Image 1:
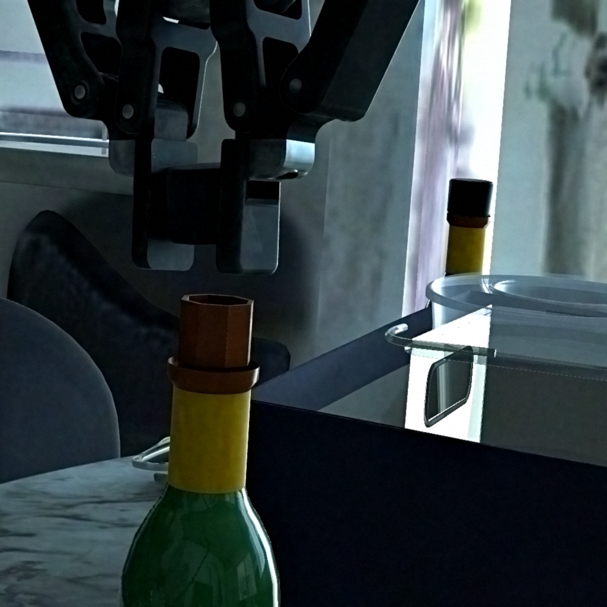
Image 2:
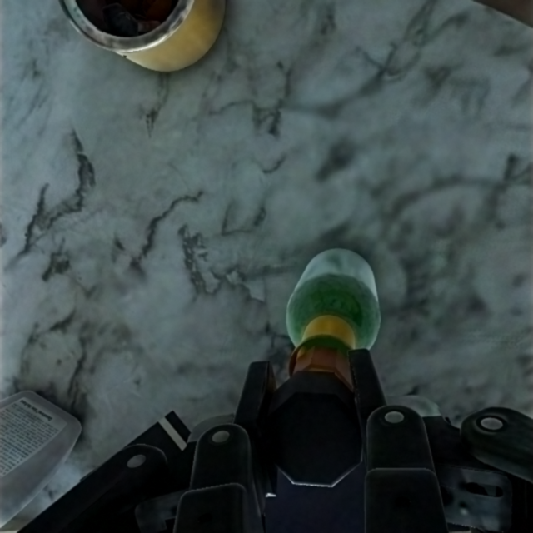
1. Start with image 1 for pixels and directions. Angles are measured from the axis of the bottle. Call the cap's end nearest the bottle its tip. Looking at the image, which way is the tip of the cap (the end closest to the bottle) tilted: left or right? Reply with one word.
right
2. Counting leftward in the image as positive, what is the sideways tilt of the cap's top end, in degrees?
7°
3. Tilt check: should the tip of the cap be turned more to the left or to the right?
left
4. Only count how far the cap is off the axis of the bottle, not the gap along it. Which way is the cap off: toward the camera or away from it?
Toward the camera, 3 mm.
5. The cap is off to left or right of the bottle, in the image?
Left
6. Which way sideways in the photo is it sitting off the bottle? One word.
left
